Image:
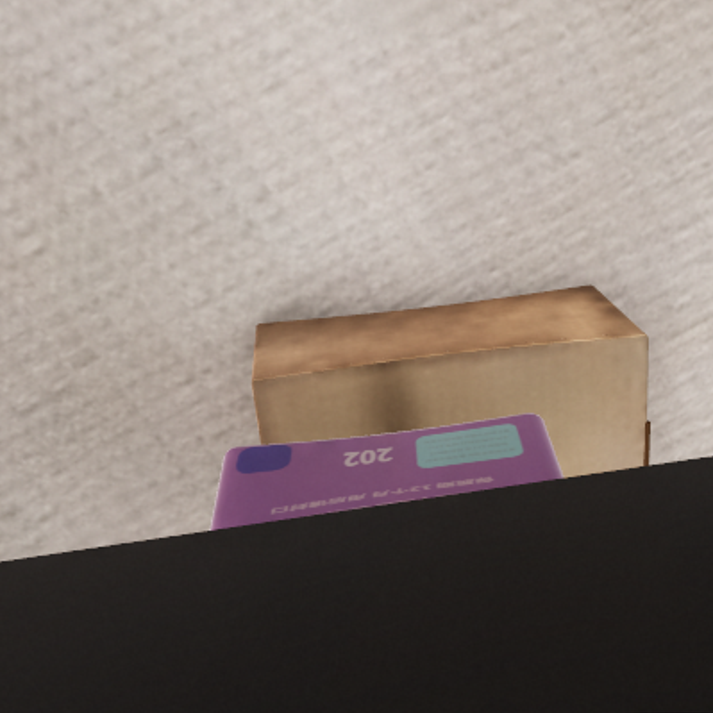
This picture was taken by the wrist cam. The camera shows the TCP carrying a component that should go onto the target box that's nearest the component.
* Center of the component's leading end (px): [402, 534]
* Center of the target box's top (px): [466, 494]
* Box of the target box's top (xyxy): [249, 331, 653, 646]
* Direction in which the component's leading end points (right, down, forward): [-0.08, -0.42, 0.91]
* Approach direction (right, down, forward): [-0.14, -0.34, 0.93]
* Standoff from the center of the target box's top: 56.8 mm
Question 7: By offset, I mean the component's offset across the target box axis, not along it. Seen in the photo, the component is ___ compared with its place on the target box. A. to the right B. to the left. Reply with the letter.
B
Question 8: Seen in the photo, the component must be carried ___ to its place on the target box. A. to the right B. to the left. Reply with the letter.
A
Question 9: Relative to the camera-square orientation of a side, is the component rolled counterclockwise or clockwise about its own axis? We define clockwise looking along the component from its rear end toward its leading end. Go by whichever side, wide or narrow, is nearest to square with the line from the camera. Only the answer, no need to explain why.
Counterclockwise
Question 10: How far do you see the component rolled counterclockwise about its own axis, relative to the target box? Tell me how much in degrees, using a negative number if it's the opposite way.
3.8
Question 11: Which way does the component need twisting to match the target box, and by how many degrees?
Clockwise, 3.8°
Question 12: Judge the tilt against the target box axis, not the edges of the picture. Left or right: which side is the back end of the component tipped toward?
Left
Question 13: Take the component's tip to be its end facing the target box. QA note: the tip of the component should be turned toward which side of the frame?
Left
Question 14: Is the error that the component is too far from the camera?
No
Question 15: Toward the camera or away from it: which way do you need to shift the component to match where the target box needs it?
Away
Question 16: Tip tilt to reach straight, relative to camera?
3.6° away from the camera.
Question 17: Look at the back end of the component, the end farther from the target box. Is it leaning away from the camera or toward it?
Away
